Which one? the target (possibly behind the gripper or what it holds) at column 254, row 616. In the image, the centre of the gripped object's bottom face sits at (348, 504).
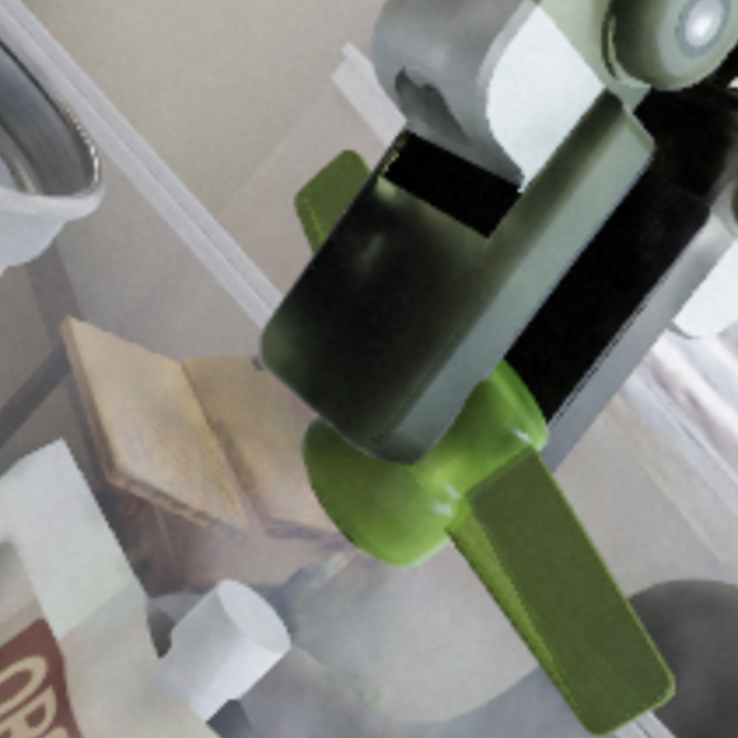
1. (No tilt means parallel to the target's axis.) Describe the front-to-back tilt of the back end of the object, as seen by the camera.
Leaning toward the camera
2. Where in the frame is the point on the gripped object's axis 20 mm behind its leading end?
(505, 387)
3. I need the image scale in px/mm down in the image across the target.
9.8
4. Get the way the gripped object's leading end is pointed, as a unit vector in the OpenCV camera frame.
[-0.74, 0.55, 0.39]
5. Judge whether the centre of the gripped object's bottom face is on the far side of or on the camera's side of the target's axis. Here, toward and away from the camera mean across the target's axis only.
Far side
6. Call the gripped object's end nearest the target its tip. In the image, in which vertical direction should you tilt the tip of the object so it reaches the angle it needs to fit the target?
Down
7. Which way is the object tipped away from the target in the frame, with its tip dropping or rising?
rising
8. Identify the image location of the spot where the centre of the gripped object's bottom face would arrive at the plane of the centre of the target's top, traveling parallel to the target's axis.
(255, 597)
